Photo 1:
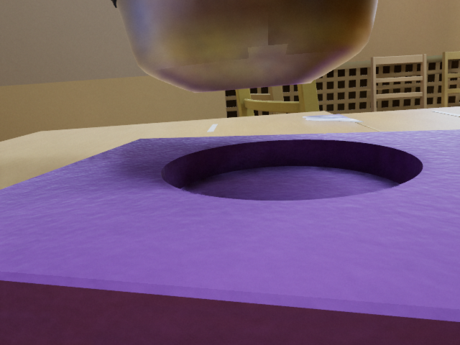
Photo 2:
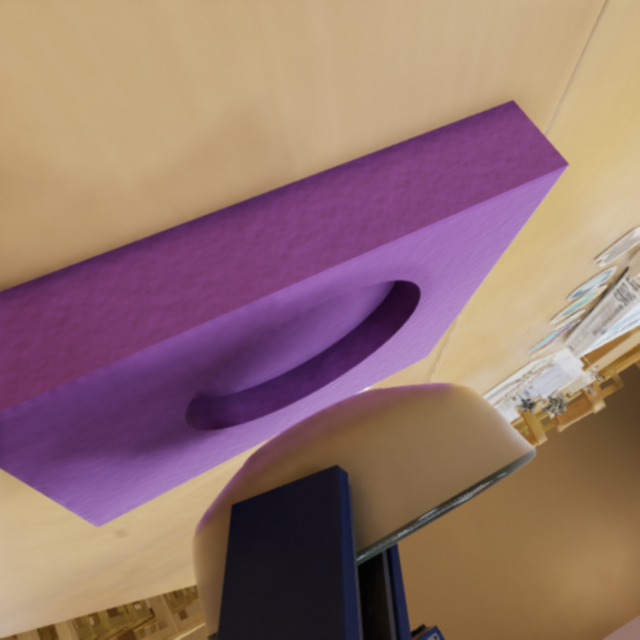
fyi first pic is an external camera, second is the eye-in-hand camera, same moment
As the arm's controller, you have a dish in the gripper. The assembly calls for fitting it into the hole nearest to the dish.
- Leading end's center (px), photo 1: (252, 88)
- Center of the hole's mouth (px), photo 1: (284, 160)
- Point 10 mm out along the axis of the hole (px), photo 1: (283, 132)
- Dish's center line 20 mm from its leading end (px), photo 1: (247, 33)
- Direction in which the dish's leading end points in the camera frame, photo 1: [0.09, 0.96, 0.25]
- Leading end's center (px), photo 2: (316, 430)
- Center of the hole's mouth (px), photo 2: (308, 360)
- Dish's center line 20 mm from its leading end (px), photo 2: (351, 496)
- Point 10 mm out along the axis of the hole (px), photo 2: (323, 386)
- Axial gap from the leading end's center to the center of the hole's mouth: 25 mm
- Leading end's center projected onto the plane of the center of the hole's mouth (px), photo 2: (274, 356)
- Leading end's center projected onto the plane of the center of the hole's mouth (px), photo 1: (255, 150)

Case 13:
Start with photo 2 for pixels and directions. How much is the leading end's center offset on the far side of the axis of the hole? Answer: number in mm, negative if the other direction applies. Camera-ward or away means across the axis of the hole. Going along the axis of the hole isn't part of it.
-21

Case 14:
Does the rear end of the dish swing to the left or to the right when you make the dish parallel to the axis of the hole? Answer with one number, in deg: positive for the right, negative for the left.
1

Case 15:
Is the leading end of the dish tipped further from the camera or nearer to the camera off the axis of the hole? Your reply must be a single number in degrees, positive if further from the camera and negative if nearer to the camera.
0

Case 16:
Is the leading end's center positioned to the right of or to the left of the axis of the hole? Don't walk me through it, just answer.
Left

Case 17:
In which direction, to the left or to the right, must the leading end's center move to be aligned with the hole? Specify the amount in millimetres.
8 mm right

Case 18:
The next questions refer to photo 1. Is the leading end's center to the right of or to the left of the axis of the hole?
Left

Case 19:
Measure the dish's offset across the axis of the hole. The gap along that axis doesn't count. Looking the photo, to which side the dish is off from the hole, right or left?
Left
